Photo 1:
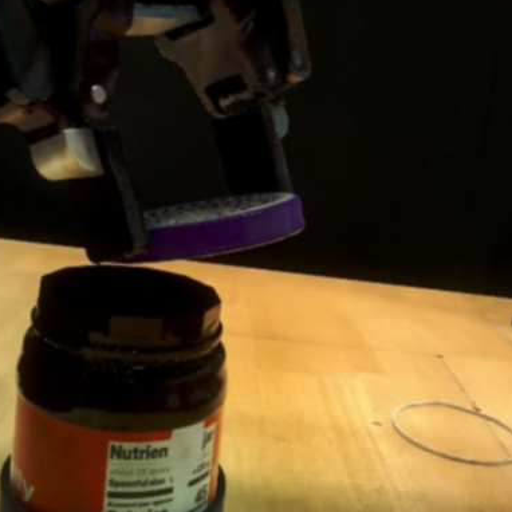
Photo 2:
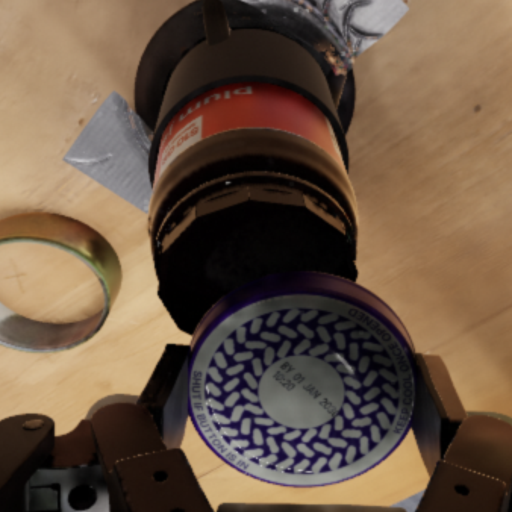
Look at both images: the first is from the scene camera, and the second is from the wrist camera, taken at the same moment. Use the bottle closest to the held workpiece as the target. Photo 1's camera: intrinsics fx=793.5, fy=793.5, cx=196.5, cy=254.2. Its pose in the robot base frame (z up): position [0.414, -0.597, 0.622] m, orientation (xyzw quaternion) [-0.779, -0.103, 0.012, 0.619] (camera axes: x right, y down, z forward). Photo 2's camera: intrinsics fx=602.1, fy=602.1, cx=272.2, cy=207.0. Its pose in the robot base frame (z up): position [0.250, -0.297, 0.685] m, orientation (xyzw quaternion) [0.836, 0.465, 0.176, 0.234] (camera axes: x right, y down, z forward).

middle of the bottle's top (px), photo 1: x=130, y=288
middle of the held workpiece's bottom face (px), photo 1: x=201, y=240
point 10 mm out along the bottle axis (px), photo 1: x=133, y=259
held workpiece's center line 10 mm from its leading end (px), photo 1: x=196, y=209
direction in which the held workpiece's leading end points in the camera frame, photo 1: [0.16, 0.98, 0.15]
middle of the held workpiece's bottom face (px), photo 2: x=301, y=374
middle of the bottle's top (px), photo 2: x=258, y=284
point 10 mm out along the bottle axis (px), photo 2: x=260, y=307
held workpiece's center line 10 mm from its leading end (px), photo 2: x=301, y=396
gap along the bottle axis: 19 mm
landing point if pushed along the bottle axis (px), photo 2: x=293, y=326
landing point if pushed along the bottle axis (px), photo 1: x=194, y=298

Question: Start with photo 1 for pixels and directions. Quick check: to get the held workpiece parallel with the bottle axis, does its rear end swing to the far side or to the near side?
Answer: near side

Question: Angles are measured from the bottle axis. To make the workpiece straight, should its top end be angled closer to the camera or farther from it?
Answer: It should be angled closer to the camera.

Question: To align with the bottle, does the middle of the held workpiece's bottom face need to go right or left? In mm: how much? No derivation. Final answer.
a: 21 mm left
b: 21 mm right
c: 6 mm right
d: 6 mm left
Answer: a

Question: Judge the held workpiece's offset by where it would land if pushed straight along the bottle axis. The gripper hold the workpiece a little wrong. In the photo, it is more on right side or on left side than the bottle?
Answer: Right side

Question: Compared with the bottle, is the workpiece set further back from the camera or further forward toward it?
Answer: Further forward

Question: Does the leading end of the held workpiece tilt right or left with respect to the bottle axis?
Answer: right

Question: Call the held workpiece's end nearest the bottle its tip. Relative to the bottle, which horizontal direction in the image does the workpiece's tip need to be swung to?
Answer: Left

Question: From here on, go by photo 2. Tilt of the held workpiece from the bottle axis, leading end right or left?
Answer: right

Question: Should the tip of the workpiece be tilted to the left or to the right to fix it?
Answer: The tip should be tilted to the left.
